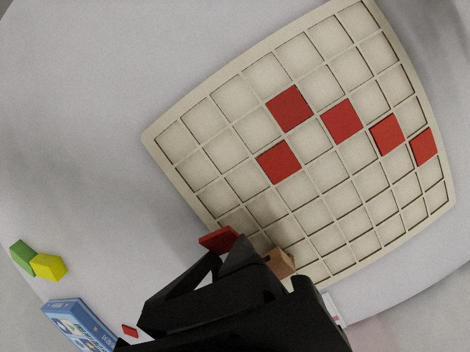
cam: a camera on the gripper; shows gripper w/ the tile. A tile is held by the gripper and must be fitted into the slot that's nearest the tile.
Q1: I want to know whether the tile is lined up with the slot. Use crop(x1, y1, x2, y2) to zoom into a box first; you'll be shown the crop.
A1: crop(200, 190, 300, 290)
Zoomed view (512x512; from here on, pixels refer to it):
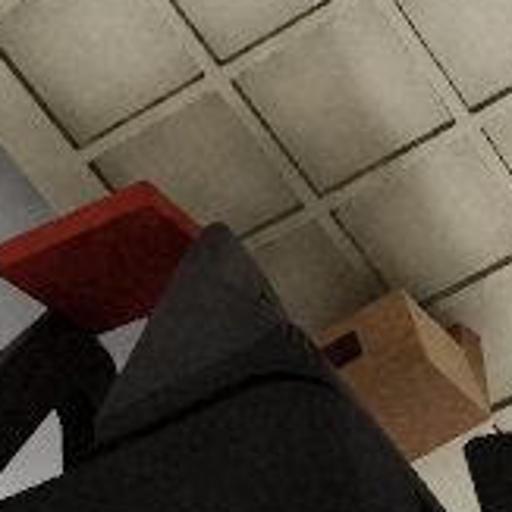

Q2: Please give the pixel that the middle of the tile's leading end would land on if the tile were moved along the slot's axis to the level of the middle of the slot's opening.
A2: [263, 375]

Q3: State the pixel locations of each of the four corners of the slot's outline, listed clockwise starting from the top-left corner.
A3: [218, 406], [354, 329], [363, 354], [224, 431]

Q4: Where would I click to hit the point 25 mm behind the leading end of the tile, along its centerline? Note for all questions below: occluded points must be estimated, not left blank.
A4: [69, 228]

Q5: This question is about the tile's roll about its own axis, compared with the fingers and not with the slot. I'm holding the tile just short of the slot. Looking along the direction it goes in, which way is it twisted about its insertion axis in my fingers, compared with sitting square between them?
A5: Clockwise

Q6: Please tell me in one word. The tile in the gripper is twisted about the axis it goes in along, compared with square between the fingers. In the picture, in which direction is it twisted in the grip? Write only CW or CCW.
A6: CW

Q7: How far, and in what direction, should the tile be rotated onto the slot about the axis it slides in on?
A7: 6.9 degrees counterclockwise

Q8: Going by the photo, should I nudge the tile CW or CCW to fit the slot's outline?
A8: Nudge it 6.9° CCW.

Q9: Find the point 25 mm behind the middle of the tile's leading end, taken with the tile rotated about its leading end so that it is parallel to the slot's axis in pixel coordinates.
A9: [58, 213]

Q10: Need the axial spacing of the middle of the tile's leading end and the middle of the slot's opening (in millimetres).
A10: 28.3 mm

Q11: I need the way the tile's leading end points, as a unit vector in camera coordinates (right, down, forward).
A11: [0.50, 0.59, 0.63]

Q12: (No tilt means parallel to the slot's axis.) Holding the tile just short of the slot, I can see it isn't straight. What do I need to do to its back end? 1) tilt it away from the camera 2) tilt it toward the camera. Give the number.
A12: 1

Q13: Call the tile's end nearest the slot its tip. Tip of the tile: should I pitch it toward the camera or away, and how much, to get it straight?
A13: Toward, 9.0°

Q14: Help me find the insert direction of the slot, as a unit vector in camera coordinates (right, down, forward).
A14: [0.57, 0.65, 0.50]

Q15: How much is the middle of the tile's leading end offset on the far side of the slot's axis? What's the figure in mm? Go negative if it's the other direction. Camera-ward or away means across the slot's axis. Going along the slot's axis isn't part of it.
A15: 5.3

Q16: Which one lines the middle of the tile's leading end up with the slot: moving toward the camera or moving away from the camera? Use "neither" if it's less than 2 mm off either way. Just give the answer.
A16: toward

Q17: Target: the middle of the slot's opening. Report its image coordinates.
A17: [289, 381]

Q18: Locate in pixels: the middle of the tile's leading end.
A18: [163, 297]
